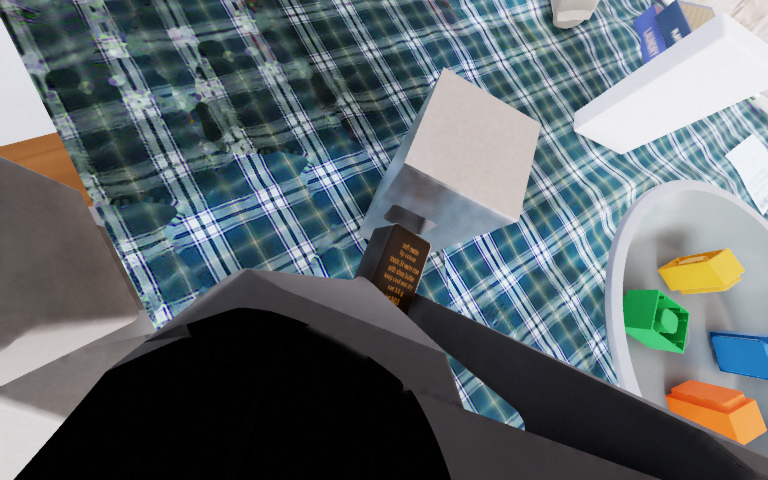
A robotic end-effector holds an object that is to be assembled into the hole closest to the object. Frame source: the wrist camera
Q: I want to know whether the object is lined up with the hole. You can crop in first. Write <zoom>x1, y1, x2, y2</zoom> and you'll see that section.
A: <zoom>340, 160, 490, 310</zoom>
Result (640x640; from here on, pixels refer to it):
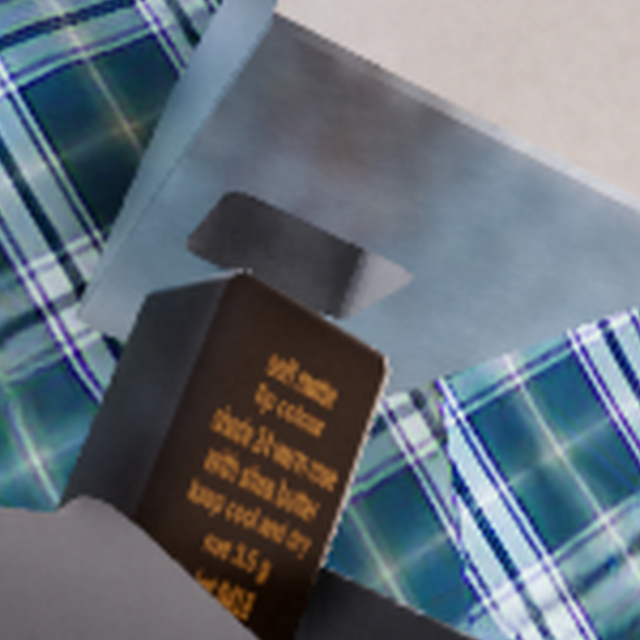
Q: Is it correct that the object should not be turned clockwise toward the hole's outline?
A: Yes
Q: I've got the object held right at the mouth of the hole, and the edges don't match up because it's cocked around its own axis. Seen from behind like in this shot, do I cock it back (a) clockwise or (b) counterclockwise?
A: b
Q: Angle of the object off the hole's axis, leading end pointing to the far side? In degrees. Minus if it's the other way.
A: -1
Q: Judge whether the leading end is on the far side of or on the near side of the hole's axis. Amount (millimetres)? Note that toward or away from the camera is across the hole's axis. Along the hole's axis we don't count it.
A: Near side, 4 mm
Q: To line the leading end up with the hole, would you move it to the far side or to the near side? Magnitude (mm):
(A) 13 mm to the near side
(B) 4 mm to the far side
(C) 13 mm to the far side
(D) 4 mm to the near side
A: B
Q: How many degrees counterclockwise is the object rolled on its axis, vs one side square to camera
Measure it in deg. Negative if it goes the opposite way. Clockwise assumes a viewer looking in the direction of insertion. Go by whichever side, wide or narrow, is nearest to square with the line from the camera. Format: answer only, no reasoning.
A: -30
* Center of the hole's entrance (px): (291,261)
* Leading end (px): (268,317)
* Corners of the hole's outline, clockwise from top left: (231,185), (420,276), (340,323), (179,248)
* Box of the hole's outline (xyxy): [179, 185, 420, 323]
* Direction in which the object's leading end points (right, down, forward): [0.36, -0.89, 0.27]
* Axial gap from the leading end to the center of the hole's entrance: 8 mm
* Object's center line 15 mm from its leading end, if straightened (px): (214,460)
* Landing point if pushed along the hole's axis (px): (295,247)
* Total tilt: 1°
